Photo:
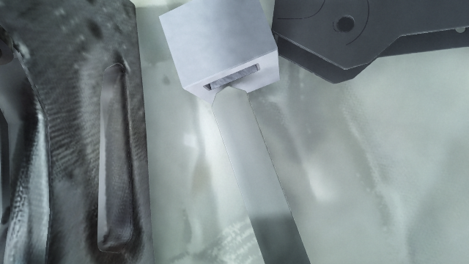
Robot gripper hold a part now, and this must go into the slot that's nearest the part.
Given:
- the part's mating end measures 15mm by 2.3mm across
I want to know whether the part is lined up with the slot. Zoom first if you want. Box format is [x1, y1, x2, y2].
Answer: [130, 20, 320, 210]
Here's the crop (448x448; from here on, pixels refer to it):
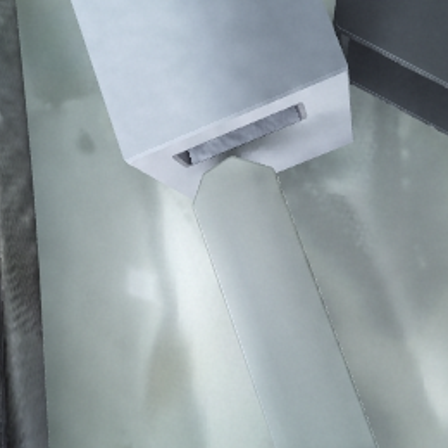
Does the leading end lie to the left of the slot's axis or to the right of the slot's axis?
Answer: left
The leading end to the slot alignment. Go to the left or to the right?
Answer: right
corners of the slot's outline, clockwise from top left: (175, 155), (297, 104), (303, 119), (189, 165)
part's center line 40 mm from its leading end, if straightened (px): (303, 392)
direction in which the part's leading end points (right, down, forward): [-0.32, -0.93, 0.15]
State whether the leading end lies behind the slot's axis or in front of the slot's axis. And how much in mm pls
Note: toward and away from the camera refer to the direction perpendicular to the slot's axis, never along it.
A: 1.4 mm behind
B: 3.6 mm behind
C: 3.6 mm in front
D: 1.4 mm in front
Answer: B
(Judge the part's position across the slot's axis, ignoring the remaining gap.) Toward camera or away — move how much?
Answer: 3.6 mm toward the camera.
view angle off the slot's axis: 72°
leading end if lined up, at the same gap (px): (244, 146)
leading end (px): (222, 161)
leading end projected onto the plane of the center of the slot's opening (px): (218, 152)
